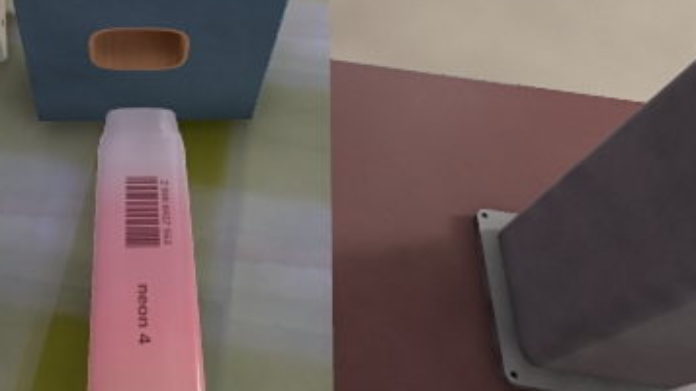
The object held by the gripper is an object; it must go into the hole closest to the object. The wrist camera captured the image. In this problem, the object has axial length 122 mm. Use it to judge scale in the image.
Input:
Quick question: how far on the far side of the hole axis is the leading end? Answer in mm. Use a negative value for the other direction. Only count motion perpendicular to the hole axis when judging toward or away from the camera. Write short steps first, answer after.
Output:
Leading end at (140, 118), hole at (139, 49)
Gap along the axis ≈ 28.7 mm
Pushed straight in, it lands at (138, 49)
Its miss has a component of 0.4 px towards the camera
Scale that way ≈ 1.96 px/mm
Offset = 0.4 / 1.96 = 0.2 mm
Final answer: -0.2
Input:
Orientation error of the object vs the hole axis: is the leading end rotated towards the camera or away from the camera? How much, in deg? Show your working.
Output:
If it were straight, the object would be seen about 55° from end-on
It's seen about 51° from end-on
Its rear end leans 55 - 51 = 4° towards the camera, so its leading end points away from the camera
Final answer: 4° away
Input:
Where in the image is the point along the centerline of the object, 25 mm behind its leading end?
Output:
(142, 187)
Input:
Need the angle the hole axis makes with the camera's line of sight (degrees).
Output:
48
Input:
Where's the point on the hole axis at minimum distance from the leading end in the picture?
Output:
(141, 118)
